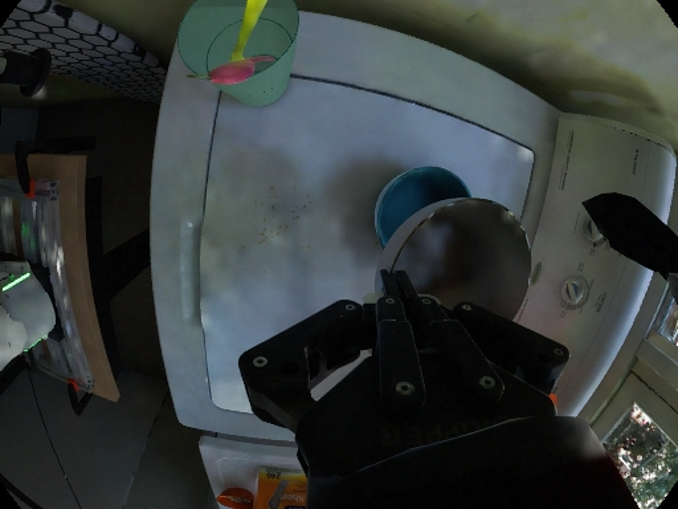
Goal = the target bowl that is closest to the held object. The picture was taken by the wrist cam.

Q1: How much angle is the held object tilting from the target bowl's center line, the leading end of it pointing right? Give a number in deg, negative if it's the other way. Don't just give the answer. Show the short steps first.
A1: Leading end at [431, 261]
50 mm back along its center line: [461, 282]
If it were straight, that would be at [460, 287]
The difference has a component of 0.2 px right
At about 1.22 px/mm, that's 0.2 / 1.22 = 0.2 mm
Its tail end leans asin(0.2 / 50) = 0° that way
=> 0
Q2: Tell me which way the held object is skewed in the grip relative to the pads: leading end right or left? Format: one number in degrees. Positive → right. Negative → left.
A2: -8
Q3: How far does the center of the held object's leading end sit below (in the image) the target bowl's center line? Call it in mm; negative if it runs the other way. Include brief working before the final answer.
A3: Leading end at [431, 261], target bowl at [430, 221]
Gap along the axis ≈ 68.0 mm
Pushed straight in, it lands at [404, 238]
Its miss has a component of 16.5 px down in the image
Scale that way ≈ 0.92 px/mm
Offset = 16.5 / 0.92 = 17.9 mm
=> 17.9
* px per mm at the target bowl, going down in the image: 0.9
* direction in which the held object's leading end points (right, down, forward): [-0.12, -0.27, 0.96]
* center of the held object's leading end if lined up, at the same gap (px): [462, 240]
